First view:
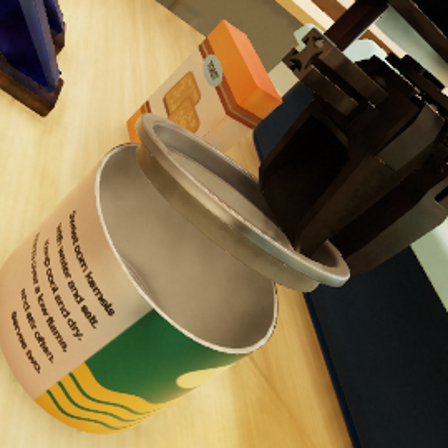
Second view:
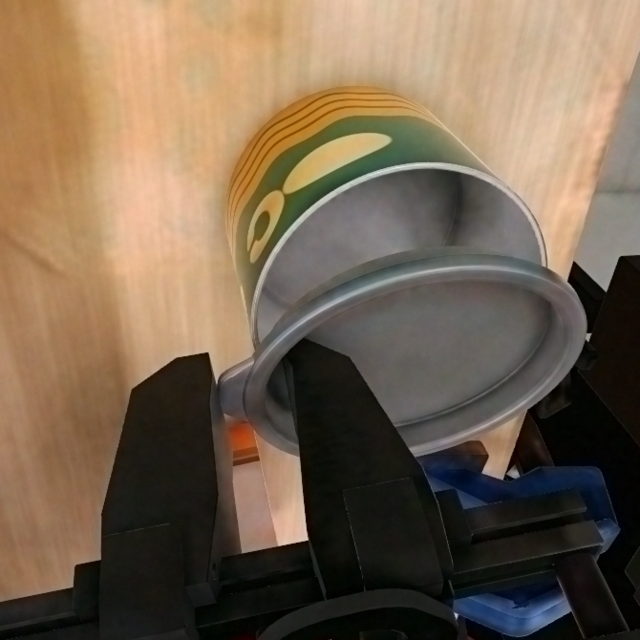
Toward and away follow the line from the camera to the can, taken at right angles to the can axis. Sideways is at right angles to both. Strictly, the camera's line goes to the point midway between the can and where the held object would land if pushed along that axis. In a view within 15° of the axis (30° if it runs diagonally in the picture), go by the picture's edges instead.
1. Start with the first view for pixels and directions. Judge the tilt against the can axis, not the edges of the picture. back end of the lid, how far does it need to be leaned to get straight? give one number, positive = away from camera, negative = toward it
-14°
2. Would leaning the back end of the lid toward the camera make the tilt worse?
No
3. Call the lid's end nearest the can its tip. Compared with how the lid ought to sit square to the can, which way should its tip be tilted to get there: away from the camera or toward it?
Away from the camera
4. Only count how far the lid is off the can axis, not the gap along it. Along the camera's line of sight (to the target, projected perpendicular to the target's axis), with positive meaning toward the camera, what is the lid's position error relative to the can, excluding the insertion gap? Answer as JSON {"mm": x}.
{"mm": -3.1}
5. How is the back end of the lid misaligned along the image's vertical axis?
Tilted up
